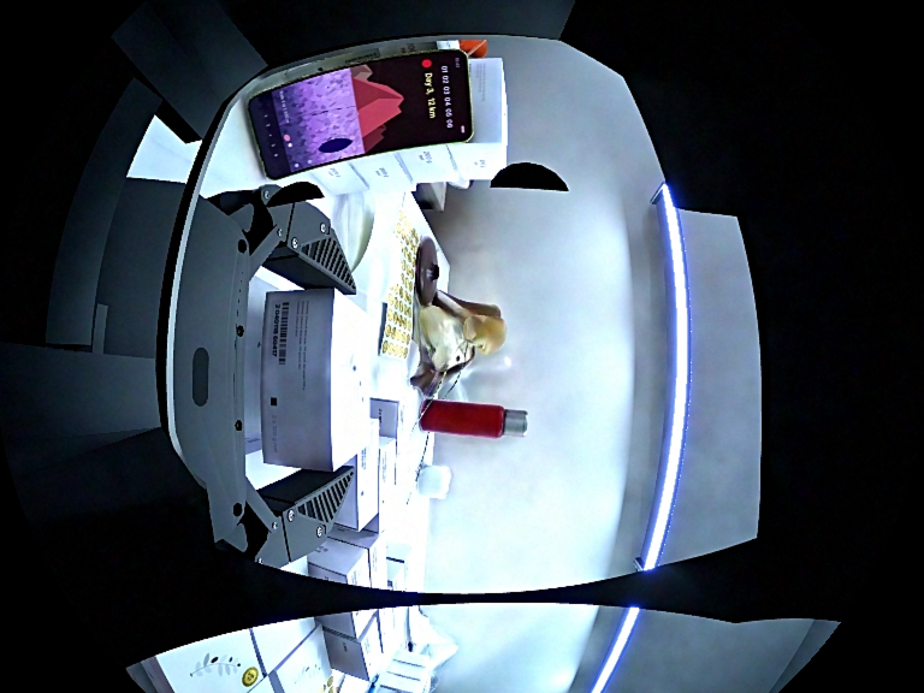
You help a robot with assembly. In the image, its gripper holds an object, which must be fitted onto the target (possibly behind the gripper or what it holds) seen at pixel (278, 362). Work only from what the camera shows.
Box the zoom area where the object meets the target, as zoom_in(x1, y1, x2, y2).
zoom_in(140, 160, 480, 500)
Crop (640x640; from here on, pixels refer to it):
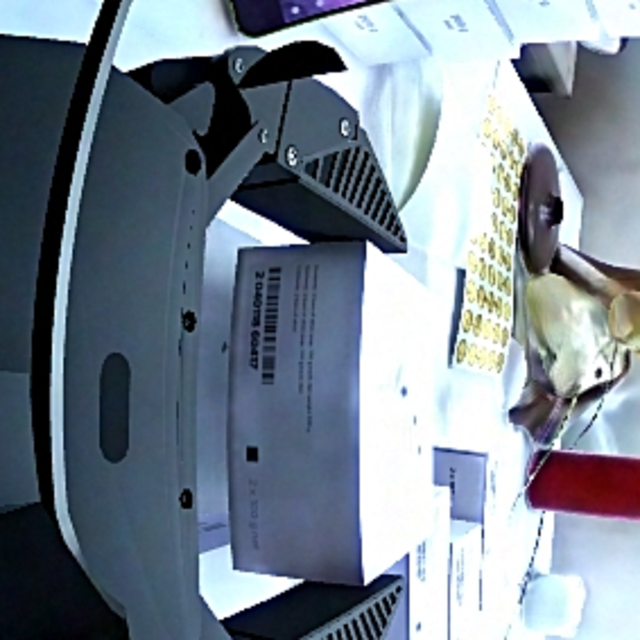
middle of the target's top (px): (262, 380)
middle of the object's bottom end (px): (288, 410)
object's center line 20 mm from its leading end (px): (335, 412)
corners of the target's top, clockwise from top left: (212, 213), (341, 282), (312, 507), (165, 516)
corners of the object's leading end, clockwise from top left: (237, 247), (337, 297), (334, 525), (232, 570)
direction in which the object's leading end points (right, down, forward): [-1.00, 0.00, -0.04]
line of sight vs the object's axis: 62.2 deg
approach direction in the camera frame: [-0.98, -0.06, 0.16]
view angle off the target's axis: 48.5 deg
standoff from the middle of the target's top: 15 mm
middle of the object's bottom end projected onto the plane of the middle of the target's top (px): (260, 406)
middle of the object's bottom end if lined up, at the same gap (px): (289, 383)
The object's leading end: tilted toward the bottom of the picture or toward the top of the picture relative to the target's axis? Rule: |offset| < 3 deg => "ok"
down
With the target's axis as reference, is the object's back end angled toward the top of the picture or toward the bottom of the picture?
up
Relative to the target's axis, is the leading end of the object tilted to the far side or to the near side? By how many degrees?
10.9 deg to the near side
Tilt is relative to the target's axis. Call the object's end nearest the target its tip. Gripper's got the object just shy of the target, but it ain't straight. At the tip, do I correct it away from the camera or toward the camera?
Away
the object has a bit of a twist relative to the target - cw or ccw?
ccw
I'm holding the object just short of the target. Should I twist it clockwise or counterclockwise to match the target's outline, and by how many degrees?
Clockwise, 4.0 degrees.
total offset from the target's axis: 10 mm
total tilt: 12.1 deg
